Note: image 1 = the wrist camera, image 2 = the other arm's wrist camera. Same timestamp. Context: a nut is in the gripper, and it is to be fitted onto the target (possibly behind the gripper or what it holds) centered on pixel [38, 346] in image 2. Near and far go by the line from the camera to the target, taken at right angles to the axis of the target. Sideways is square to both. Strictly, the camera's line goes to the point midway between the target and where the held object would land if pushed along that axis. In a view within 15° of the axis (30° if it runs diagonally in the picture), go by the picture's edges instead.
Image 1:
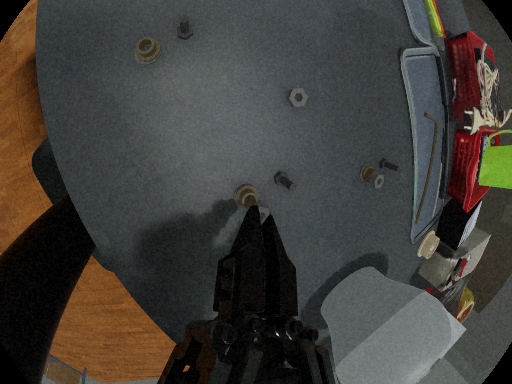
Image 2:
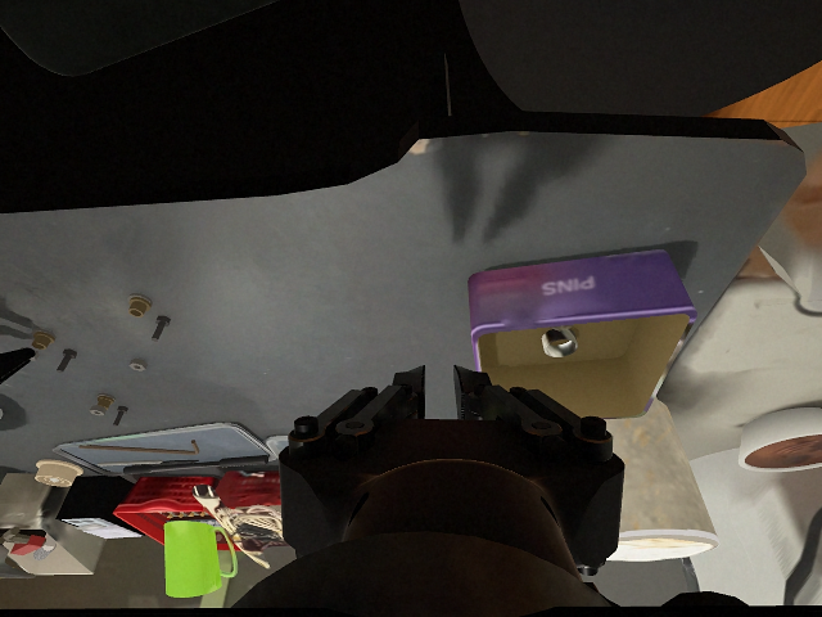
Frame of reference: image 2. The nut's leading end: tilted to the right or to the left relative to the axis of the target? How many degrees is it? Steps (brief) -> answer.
Leading end at (30, 351)
10 mm back along its center line: (22, 362)
If it were straight, that would be at (23, 362)
The difference has a component of 0.6 px to the left
At about 1.6 px/mm, that's 0.6 / 1.6 = 0.4 mm
Its tail end leans asin(0.4 / 10) = 2° that way, so its leading end points to the right
Answer: 2° right
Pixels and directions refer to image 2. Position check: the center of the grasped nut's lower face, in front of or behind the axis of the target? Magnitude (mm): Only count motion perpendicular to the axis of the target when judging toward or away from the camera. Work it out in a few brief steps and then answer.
Image 2: leading end at (30, 351), target at (38, 346)
Image 1: leading end at (257, 211), target at (250, 200)
Let g be the gap along the axis, d the offset away from image 2's camera, and s the offset to the right in image 2
s ≈ -2.8 mm
In image 2 it looks 5.6 mm out along the axis: 0.9 g + 0.43 d = 5.6
In image 1 it looks 8.1 mm out along the axis: 0.47 g + 0.82 d - 0.34 s = 8.1
Solving: g = 2.8 mm, d = 7.1 mm
Answer: 7.1 mm behind
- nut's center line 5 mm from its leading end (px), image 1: (260, 215)
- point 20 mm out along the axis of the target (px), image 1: (260, 215)
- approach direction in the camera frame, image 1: [-0.28, -0.35, 0.89]
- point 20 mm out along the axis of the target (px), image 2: (24, 368)
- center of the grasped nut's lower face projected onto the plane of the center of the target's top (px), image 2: (32, 348)
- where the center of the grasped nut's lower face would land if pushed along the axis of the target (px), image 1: (256, 209)
